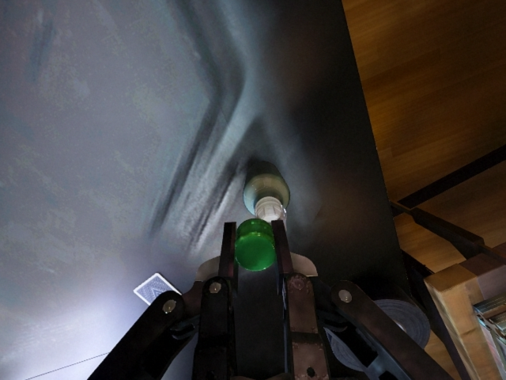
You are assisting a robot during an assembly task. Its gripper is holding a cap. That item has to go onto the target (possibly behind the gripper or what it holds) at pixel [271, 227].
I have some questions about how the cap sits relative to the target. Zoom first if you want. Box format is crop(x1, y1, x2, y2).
crop(210, 180, 320, 290)
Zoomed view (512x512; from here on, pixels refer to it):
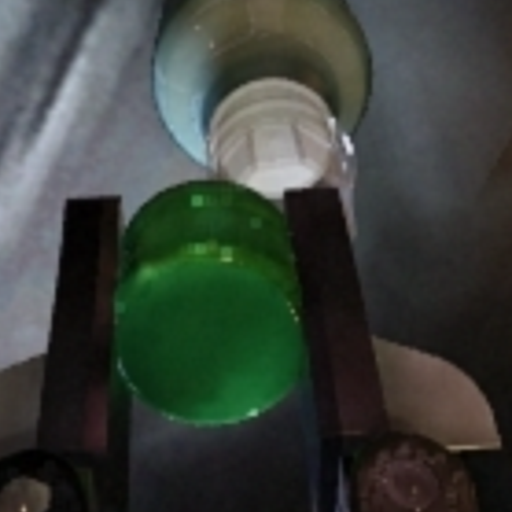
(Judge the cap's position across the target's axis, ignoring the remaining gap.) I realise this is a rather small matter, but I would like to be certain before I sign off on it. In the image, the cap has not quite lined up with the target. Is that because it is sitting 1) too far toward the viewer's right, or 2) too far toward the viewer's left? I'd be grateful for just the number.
2
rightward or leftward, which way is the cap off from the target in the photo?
leftward
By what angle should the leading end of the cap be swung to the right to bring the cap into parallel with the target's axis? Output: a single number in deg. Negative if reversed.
0.3
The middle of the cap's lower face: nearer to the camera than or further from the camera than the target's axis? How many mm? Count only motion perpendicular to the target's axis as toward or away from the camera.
Further, 1.6 mm
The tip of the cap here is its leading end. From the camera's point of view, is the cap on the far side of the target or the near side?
The far side
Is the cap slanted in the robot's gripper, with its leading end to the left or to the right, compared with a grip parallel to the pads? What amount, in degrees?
Right, 1.0 degrees
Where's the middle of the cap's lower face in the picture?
[208, 260]
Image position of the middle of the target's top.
[287, 220]
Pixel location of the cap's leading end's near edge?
[200, 177]
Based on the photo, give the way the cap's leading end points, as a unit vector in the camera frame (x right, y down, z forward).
[0.01, -0.27, 0.96]
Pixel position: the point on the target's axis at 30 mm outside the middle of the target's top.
[308, 341]
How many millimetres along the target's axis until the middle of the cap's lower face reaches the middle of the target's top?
6.9 mm
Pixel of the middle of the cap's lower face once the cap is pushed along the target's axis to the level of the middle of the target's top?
[208, 237]
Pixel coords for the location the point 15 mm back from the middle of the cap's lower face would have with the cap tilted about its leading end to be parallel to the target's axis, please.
[208, 321]
